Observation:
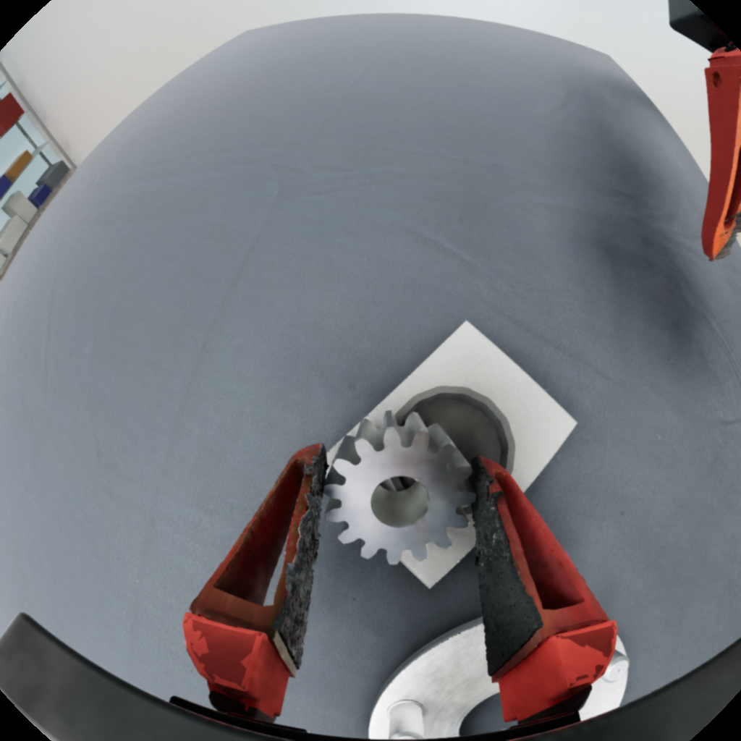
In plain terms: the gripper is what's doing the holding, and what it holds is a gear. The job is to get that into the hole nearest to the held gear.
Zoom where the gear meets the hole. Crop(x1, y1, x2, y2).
crop(220, 320, 560, 660)
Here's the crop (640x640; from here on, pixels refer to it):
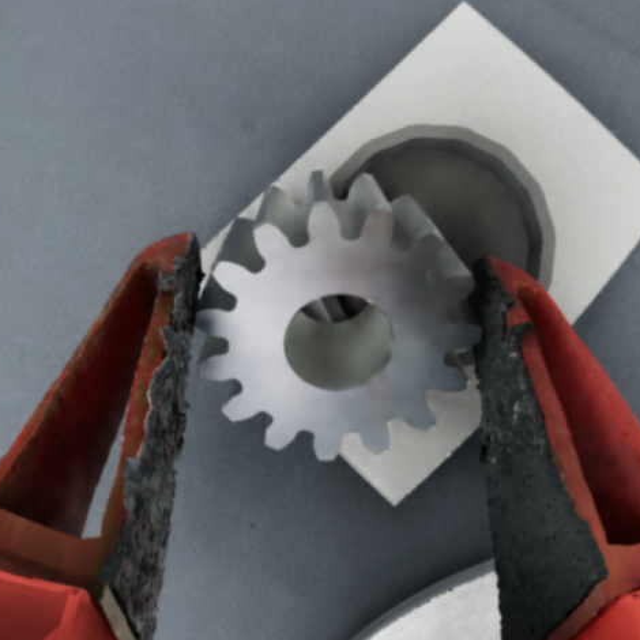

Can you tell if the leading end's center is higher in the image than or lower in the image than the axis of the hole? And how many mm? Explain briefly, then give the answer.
Leading end at (332,284), hole at (435,245)
Gap along the axis ≈ 8.1 mm
Pushed straight in, it lands at (332,286)
Its miss has a component of 37.8 px toward the bottom of the picture
Scale that way ≈ 5.1 px/mm
Offset = 37.8 / 5.1 = 7.4 mm
Answer: lower, 7.4 mm

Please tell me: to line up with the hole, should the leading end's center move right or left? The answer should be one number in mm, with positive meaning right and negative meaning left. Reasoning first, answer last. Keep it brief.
Leading end at (332,284), hole at (435,245)
Gap along the axis ≈ 8.1 mm
Pushed straight in, it lands at (332,286)
Its miss has a component of 104.6 px left
Scale that way ≈ 5.14 px/mm
Offset = 104.6 / 5.14 = 20.4 mm
Answer: 20.4

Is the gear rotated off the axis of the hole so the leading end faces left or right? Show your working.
Leading end at (332,284)
20 mm back along its center line: (337,329)
If it were straight, that would be at (331,277)
The difference has a component of 5.5 px right
At about 6.68 px/mm, that's 5.5 / 6.68 = 0.8 mm
Its back end leans asin(0.8 / 20) = 2° that way, so its leading end points left
Answer: left

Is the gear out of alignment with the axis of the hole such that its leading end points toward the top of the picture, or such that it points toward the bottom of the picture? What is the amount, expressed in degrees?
up, 23°

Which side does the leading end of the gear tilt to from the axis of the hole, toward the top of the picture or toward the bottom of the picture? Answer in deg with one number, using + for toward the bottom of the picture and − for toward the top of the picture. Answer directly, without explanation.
-23
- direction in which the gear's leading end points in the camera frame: [0.03, -0.05, 1.00]
